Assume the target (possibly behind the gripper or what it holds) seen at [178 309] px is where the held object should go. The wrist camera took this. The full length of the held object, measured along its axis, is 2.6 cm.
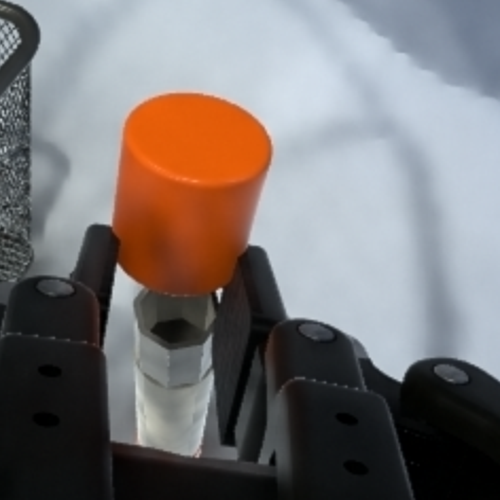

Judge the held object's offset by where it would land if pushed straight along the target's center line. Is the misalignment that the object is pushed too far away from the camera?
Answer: No

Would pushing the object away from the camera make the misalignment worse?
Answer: No

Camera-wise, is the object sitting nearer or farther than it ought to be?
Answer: nearer

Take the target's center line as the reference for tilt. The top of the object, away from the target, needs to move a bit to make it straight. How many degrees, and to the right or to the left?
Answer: 7.0° to the left

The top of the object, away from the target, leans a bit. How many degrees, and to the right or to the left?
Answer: 7.0° to the right

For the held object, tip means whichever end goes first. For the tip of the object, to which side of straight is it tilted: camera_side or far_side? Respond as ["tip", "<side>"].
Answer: ["tip", "camera_side"]

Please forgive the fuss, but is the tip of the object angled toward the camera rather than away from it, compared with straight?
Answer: Yes
